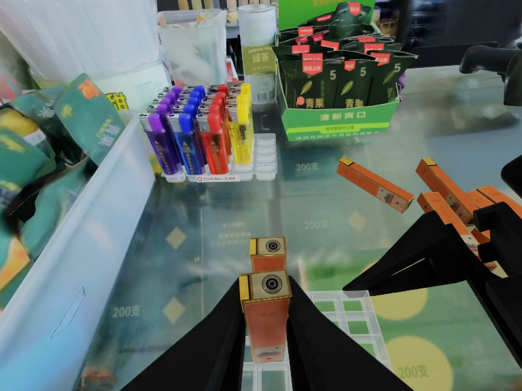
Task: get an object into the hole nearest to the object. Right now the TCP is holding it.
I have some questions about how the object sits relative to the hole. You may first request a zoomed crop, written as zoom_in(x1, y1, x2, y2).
zoom_in(220, 291, 320, 391)
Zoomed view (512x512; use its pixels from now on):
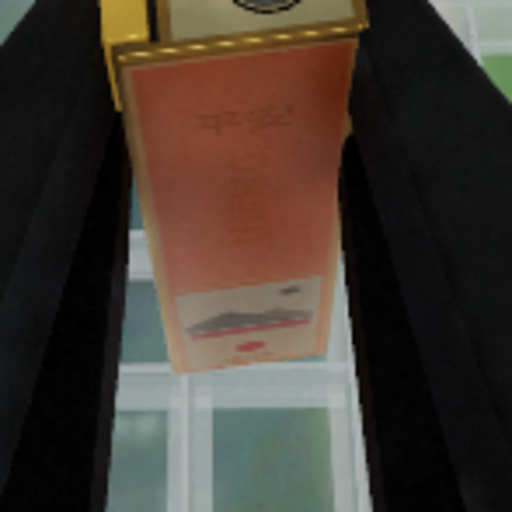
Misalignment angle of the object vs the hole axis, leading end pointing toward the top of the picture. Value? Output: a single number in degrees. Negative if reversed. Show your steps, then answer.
Leading end at (244, 308)
50 mm back along its center line: (237, 139)
If it were straight, that would be at (230, 151)
The difference has a component of 12.6 px toward the top of the picture
At about 12.37 px/mm, that's 12.6 / 12.37 = 1.0 mm
Its back end leans asin(1.0 / 50) = 1° that way, so its leading end points toward the bottom of the picture
Answer: -1
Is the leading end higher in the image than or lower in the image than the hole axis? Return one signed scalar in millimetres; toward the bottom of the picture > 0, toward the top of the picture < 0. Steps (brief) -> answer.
Leading end at (244, 308), hole at (266, 296)
Gap along the axis ≈ 7.1 mm
Pushed straight in, it lands at (245, 324)
Its miss has a component of 27.3 px toward the bottom of the picture
Scale that way ≈ 9.79 px/mm
Offset = 27.3 / 9.79 = 2.8 mm
Answer: 2.8
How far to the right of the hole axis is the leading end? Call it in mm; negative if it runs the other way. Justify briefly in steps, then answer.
Leading end at (244, 308), hole at (266, 296)
Gap along the axis ≈ 7.1 mm
Pushed straight in, it lands at (245, 324)
Its miss has a component of 21.5 px to the left
Scale that way ≈ 8.5 px/mm
Offset = 21.5 / 8.5 = 2.5 mm
Answer: -2.5
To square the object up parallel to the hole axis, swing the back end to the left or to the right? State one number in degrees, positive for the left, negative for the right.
1
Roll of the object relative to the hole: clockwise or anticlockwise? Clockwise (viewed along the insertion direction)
anticlockwise
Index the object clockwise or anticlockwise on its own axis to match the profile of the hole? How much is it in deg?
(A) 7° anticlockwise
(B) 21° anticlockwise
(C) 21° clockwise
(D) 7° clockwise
D
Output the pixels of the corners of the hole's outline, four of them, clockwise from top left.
(188, 236), (340, 234), (349, 360), (187, 363)
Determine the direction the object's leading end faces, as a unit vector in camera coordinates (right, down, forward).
[0.03, 0.72, 0.69]
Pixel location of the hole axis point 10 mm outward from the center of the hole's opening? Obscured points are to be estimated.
(265, 272)
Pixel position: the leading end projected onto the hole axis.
(265, 279)
